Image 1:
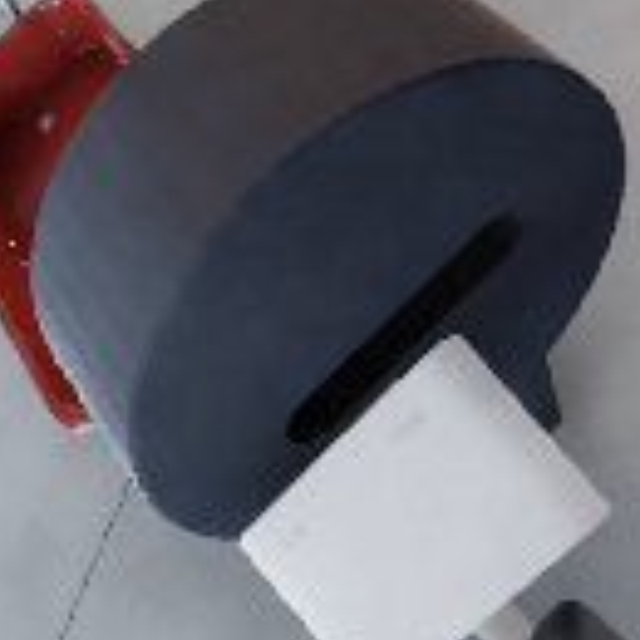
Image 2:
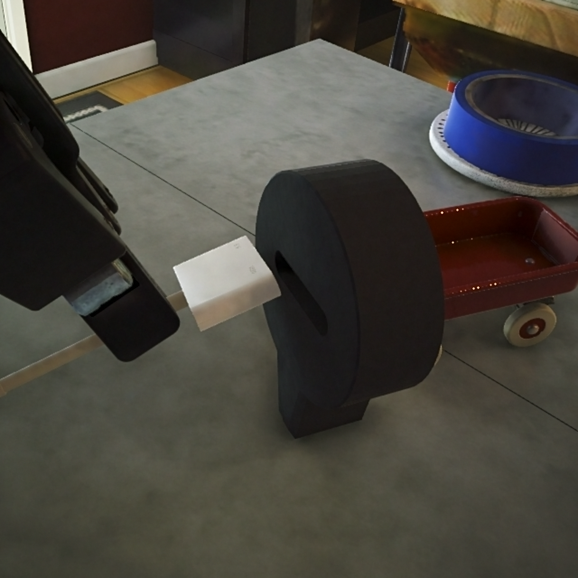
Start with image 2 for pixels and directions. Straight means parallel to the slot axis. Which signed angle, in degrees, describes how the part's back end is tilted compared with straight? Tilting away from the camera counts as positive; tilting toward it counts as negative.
+15°
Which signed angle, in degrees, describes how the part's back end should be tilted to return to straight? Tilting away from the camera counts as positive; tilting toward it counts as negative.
-15°
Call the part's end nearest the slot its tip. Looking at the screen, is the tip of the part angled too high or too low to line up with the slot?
Too high
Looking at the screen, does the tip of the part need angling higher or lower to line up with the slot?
Lower
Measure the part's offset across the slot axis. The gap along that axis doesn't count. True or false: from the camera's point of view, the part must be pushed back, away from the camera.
False
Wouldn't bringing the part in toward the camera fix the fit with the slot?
Yes
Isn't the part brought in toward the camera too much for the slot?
No
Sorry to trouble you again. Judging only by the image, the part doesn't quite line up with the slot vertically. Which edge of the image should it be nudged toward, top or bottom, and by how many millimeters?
Bottom, 10.8 mm
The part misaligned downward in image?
No
